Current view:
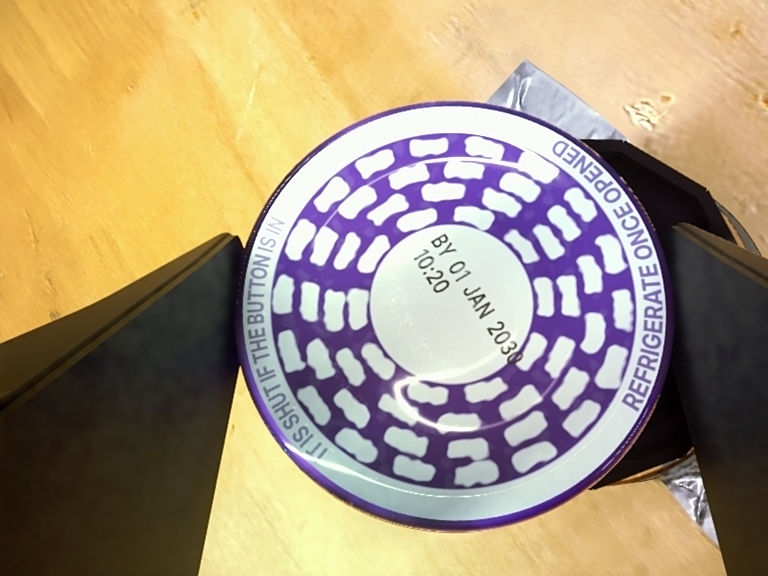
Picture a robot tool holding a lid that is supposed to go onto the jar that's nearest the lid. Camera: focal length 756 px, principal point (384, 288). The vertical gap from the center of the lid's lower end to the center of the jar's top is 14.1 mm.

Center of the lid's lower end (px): (449, 311)
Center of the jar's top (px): (560, 308)
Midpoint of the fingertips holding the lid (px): (442, 246)
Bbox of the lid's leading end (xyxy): [239, 115, 664, 532]
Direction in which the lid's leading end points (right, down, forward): [0.05, 0.22, 0.98]
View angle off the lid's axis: 11.0 degrees
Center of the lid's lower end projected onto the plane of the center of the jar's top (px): (469, 314)
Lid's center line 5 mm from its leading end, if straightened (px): (441, 310)
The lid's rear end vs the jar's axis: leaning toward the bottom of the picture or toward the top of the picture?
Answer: Up
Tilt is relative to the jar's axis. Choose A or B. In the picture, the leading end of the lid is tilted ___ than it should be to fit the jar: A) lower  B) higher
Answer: A
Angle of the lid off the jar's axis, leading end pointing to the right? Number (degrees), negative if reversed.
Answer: -16.4
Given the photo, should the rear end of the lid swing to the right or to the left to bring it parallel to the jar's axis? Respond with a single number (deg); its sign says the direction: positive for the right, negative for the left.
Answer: -16.4
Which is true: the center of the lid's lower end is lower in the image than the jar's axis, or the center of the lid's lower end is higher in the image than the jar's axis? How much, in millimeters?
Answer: 0.7 mm lower
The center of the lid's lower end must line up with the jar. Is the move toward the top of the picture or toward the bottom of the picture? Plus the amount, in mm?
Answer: 0.7 mm up
